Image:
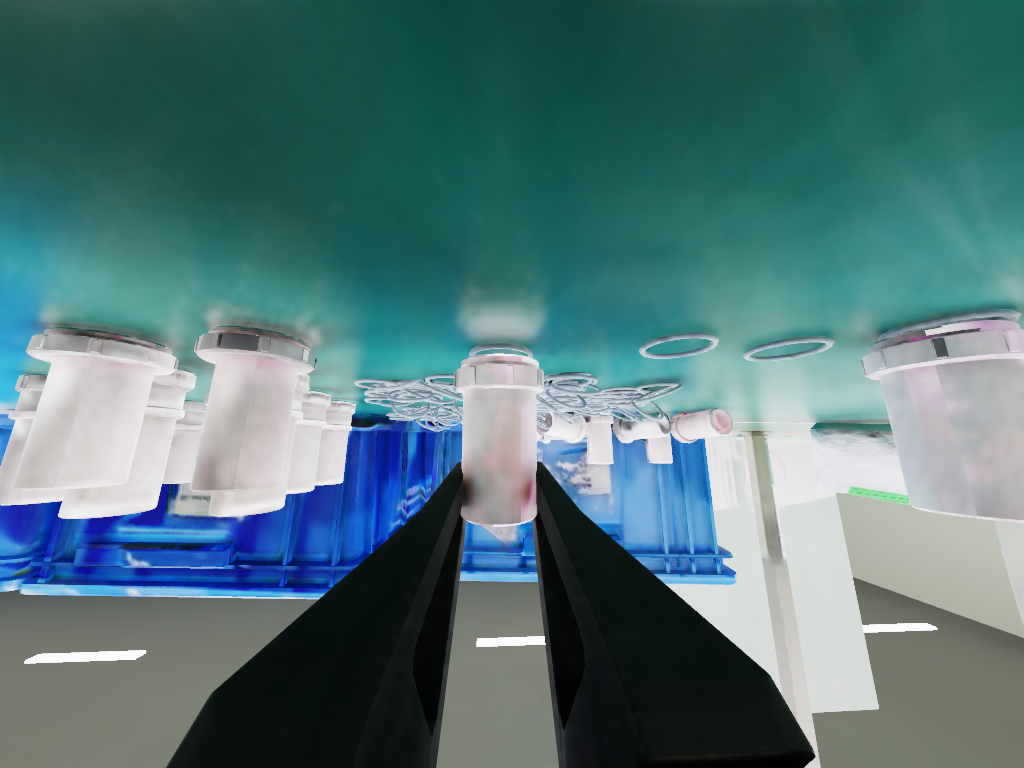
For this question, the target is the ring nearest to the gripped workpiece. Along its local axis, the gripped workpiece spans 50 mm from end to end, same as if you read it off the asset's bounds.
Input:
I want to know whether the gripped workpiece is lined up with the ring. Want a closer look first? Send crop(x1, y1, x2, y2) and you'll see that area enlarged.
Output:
crop(300, 210, 640, 550)
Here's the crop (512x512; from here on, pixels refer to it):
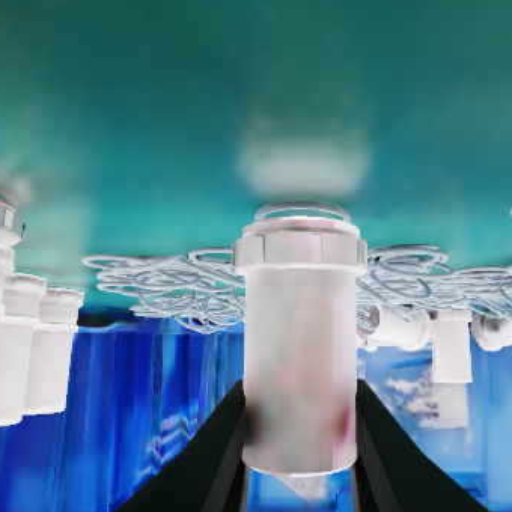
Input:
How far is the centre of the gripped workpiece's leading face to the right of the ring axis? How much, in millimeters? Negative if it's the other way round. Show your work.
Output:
Leading end at (301,228), ring at (302,222)
Gap along the axis ≈ 4.6 mm
Pushed straight on, it lands at (301,210)
Its miss has a component of 1.2 px left
Scale that way ≈ 4.13 px/mm
Offset = 1.2 / 4.13 = 0.3 mm
So: -0.3
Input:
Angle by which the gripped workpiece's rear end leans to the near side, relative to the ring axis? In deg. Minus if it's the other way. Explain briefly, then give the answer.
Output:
If it were straight, the gripped workpiece would be seen about 74° from end-on
It's seen about 78° from end-on
Its rear end leans 78 - 74 = 4° to the far side, so its leading end points to the near side
So: -4
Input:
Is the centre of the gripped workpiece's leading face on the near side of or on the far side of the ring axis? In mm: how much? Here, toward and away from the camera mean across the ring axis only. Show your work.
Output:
Leading end at (301,228), ring at (302,222)
Gap along the axis ≈ 4.6 mm
Pushed straight on, it lands at (301,210)
Its miss has a component of 12.3 px to the near side
Scale that way ≈ 1.24 px/mm
Offset = 12.3 / 1.24 = 9.9 mm
So: near side, 9.9 mm
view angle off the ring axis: 73°
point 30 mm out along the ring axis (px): (301,342)
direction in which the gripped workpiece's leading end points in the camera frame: [0.00, -0.99, 0.13]
